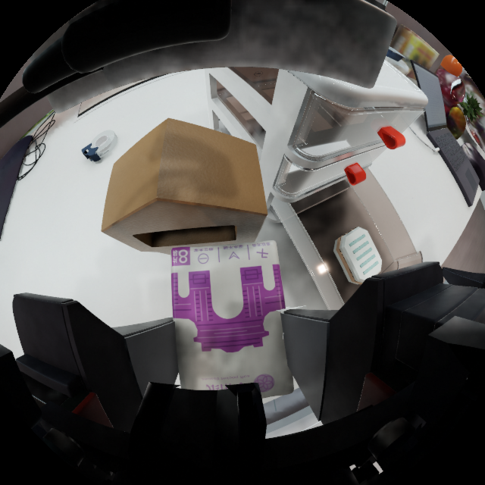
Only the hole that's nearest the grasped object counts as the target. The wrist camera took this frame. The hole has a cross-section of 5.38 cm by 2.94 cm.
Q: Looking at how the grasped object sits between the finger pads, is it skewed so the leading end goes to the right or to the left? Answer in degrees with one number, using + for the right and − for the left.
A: 0
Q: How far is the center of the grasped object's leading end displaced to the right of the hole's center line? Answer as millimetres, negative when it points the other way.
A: 20
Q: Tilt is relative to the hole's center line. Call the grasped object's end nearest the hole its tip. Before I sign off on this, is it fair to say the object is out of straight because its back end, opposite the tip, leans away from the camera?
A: No
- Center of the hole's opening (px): (187, 237)
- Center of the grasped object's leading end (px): (223, 251)
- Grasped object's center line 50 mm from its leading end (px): (233, 345)
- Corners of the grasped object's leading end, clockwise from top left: (169, 247), (276, 237), (267, 253), (182, 261)
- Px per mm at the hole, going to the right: 1.8
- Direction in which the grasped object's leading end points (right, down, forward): [-0.10, -0.94, 0.33]
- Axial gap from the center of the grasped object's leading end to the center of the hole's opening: 8 mm
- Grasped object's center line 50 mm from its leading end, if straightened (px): (232, 343)
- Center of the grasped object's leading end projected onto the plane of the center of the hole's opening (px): (222, 236)
